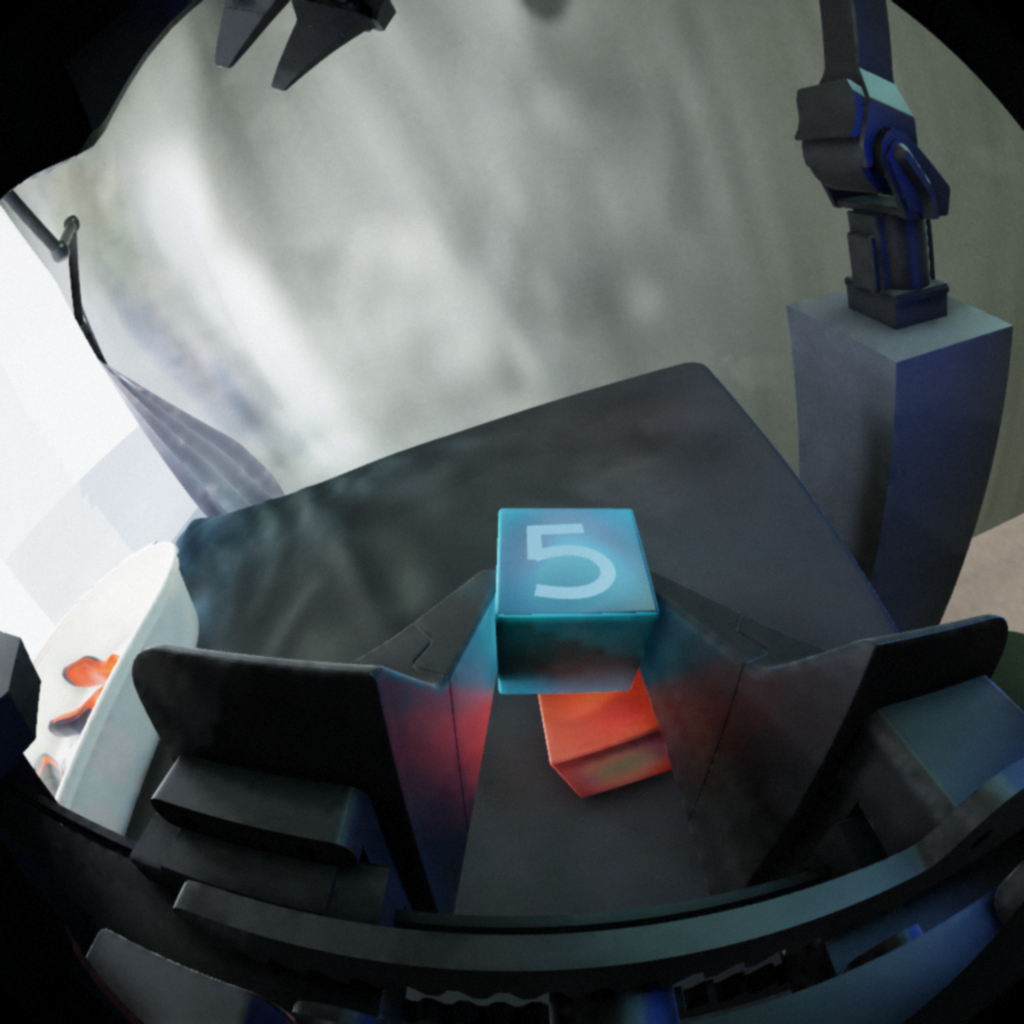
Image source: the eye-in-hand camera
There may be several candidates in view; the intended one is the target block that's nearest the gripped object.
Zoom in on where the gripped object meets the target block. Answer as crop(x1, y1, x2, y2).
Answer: crop(490, 530, 840, 880)
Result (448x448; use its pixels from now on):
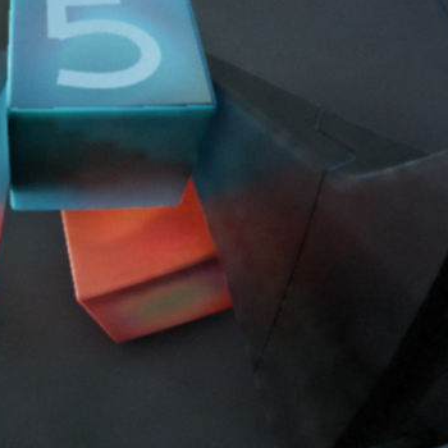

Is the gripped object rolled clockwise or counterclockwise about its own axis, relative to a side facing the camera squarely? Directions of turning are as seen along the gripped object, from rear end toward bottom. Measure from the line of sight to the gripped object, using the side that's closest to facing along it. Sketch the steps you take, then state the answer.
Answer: Across its bottom, its midline runs from (13, 142) to (168, 139)
Square to the camera, that would run from (14, 131) to (169, 150)
So it's rolled about 10° counterclockwise
Answer: Counterclockwise

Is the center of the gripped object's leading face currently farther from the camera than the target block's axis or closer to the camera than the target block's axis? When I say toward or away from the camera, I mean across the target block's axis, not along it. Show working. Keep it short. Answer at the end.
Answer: Bottom at (91, 142), target block at (134, 213)
Gap along the axis ≈ 16.3 mm
Pushed straight on, it lands at (114, 185)
Its miss has a component of 34.7 px farther from the camera
Scale that way ≈ 3.98 px/mm
Offset = 34.7 / 3.98 = 8.7 mm
Answer: Farther

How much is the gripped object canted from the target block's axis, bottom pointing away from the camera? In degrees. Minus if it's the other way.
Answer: 10

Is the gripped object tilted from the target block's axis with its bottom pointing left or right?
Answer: Left

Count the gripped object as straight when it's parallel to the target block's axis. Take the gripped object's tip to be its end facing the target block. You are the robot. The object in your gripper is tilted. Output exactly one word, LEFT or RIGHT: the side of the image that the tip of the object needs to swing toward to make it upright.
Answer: RIGHT

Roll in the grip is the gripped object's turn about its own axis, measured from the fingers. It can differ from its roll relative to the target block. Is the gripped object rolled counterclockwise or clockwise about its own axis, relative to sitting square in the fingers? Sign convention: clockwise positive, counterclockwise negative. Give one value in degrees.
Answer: 0

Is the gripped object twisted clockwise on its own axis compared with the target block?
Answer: Yes

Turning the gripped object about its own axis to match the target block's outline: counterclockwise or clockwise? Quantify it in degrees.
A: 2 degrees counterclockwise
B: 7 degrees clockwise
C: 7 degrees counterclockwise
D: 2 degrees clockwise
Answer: C
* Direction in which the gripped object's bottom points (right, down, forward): [0.00, 0.76, 0.65]
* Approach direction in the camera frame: [0.36, 0.75, 0.56]
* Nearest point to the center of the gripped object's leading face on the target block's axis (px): (113, 172)
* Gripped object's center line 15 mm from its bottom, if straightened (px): (66, 93)
